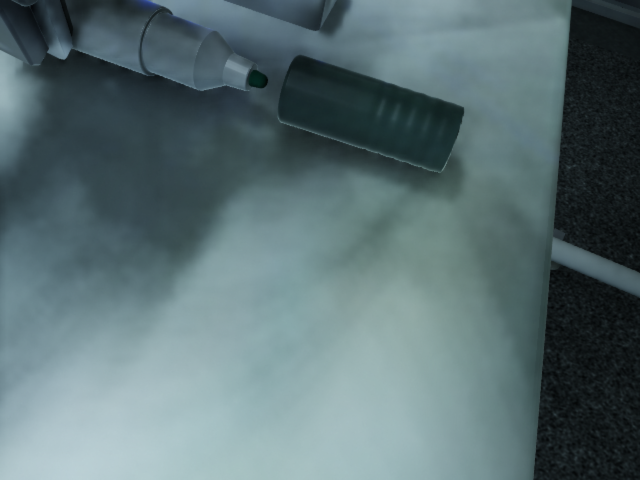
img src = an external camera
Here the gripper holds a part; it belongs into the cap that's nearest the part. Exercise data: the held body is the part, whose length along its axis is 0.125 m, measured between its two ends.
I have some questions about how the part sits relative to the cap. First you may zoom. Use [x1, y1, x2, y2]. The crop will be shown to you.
[150, 0, 310, 160]
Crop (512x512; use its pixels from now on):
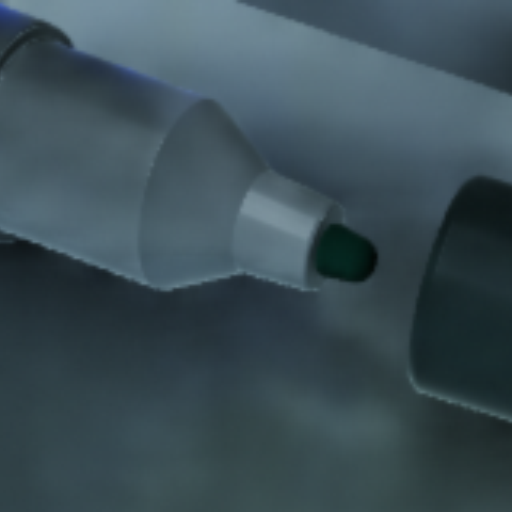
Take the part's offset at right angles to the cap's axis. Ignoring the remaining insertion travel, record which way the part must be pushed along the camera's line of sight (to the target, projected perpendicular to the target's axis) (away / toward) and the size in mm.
Away, 2.1 mm
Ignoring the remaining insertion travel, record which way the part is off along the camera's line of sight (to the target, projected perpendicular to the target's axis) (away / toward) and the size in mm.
Toward, 2.1 mm
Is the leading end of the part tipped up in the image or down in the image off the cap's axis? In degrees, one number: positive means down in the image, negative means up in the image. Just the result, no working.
3
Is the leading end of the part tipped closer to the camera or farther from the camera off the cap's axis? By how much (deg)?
Closer, 4°
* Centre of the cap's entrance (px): (444, 282)
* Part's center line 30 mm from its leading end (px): (29, 136)
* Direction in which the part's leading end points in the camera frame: [0.92, 0.38, -0.13]
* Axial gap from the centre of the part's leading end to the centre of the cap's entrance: 5.2 mm
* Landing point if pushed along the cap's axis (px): (437, 286)
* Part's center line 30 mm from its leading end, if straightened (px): (12, 149)
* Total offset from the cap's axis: 2.1 mm
